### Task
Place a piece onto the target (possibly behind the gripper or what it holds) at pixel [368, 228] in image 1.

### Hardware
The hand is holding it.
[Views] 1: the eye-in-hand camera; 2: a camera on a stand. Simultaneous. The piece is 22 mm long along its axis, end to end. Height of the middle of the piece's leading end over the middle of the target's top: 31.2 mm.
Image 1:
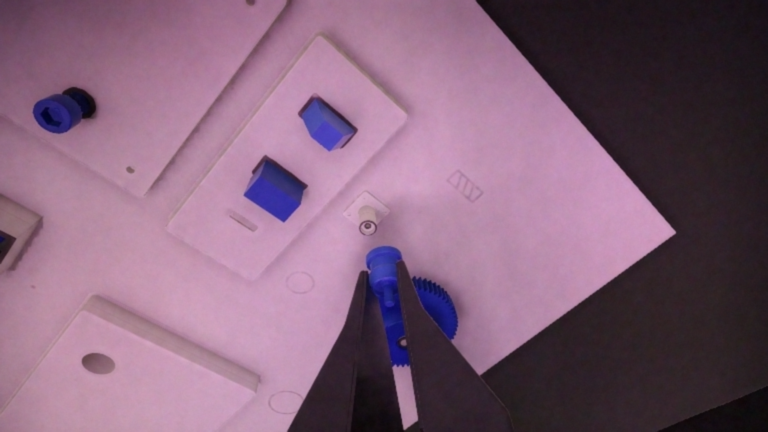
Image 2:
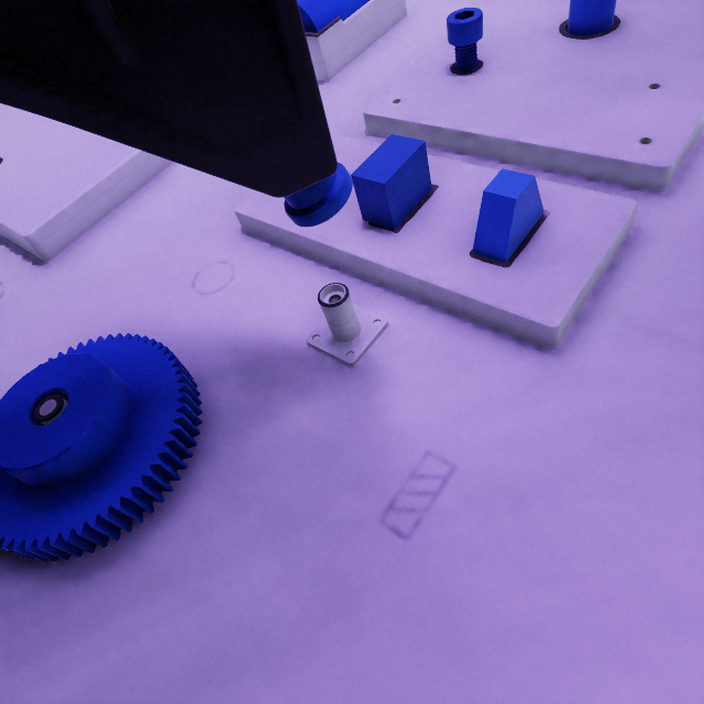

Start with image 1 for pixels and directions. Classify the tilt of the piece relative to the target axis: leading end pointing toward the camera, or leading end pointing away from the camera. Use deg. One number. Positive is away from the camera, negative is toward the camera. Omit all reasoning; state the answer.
-17

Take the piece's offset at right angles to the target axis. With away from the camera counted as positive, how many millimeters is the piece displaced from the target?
-5.3 mm

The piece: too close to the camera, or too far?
Too close
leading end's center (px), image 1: [383, 256]
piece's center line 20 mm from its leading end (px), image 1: [389, 299]
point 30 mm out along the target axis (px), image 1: [371, 266]
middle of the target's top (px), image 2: [332, 293]
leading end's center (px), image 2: [322, 199]
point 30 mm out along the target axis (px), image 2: [296, 197]
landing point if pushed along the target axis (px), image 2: [356, 302]
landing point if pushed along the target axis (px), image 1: [378, 217]
